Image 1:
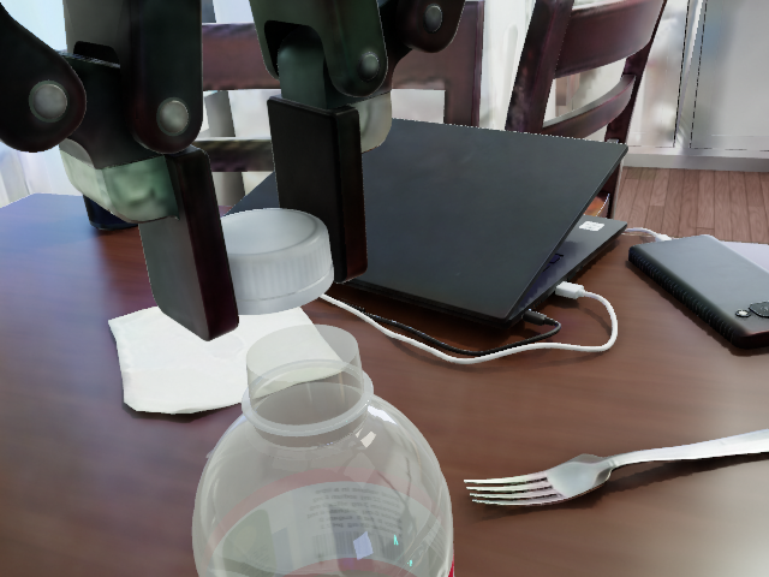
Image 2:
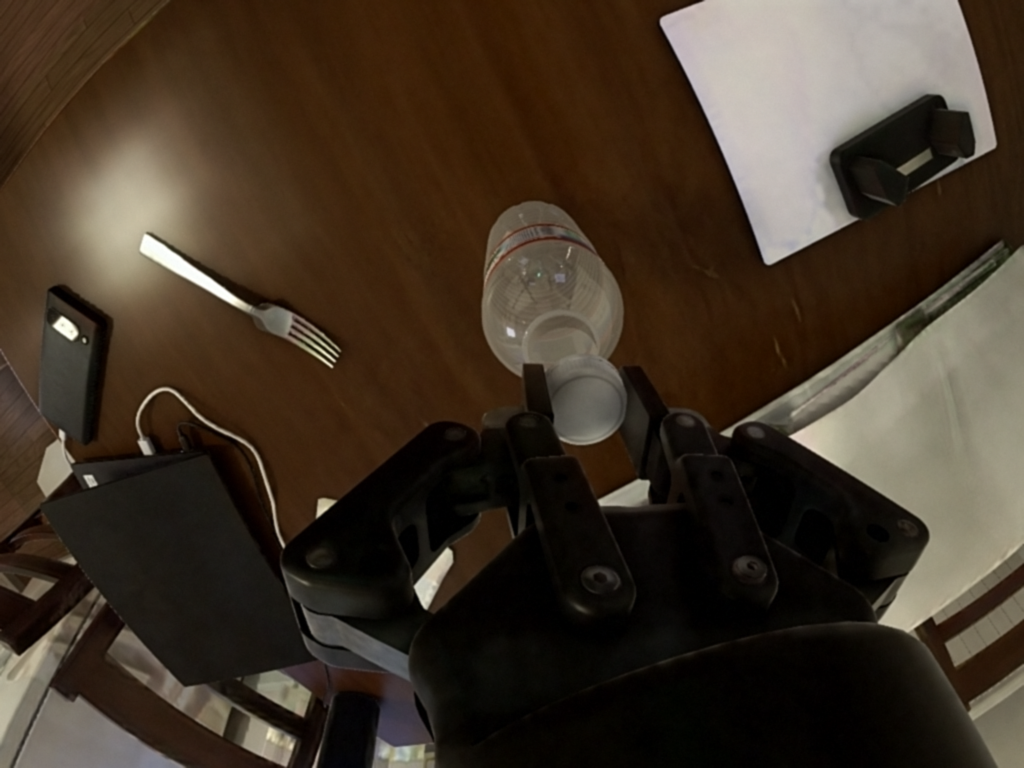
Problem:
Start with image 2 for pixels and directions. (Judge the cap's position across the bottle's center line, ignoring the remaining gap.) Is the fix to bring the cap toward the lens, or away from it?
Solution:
Toward the lens, 5 mm.
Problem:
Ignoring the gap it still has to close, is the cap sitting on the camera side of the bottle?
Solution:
No
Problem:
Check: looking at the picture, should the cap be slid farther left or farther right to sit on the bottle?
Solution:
Farther left
